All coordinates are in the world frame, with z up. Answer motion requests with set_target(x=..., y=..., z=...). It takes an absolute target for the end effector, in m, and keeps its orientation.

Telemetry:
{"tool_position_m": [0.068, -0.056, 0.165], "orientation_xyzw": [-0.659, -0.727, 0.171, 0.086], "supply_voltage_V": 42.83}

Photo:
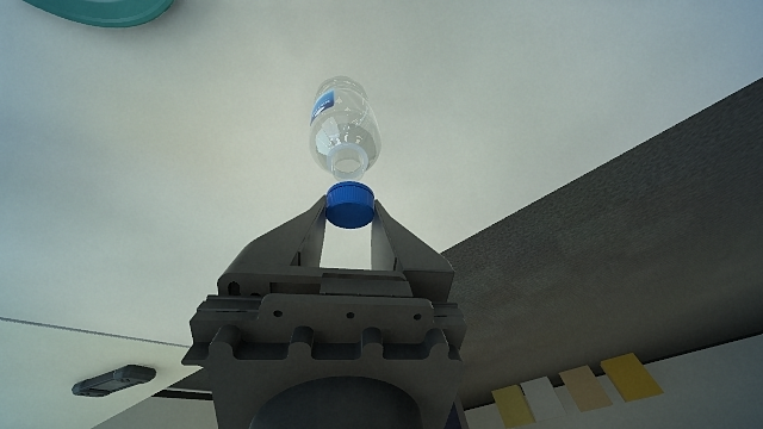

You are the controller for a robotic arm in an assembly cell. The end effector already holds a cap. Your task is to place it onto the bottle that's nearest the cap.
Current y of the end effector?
-0.056 m
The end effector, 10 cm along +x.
set_target(x=0.168, y=-0.056, z=0.165)
